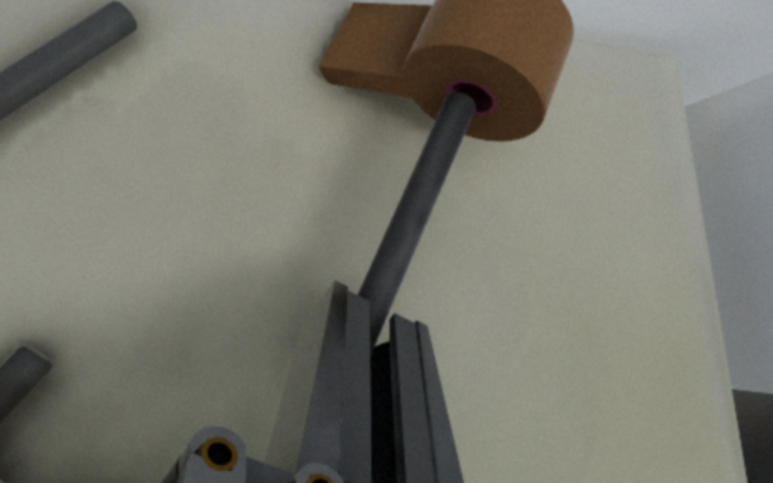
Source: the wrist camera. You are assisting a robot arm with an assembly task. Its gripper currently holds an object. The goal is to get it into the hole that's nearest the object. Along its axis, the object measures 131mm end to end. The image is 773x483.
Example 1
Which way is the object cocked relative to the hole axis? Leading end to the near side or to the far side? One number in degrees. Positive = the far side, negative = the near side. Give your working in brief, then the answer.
If it were straight, the object would be seen about 57° from end-on
It's seen about 60° from end-on
Its back end leans 60 - 57 = 3° to the far side, so its leading end points to the near side
So: -3

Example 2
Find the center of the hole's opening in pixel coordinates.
[471, 98]

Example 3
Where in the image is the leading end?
[461, 99]

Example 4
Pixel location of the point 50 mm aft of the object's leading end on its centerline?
[406, 227]

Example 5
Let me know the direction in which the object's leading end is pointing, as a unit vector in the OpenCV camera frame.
[0.38, -0.88, 0.28]

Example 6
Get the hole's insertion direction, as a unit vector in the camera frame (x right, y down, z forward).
[0.37, -0.87, 0.32]

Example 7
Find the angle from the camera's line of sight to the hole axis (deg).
57°

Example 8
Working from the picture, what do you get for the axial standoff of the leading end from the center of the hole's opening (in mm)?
1.9 mm

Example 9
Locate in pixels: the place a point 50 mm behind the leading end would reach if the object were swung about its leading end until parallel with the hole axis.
[407, 226]

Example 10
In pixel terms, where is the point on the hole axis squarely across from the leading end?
[469, 102]

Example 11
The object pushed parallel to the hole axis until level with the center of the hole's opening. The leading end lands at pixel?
[463, 95]

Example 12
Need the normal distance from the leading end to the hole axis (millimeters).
2.7 mm
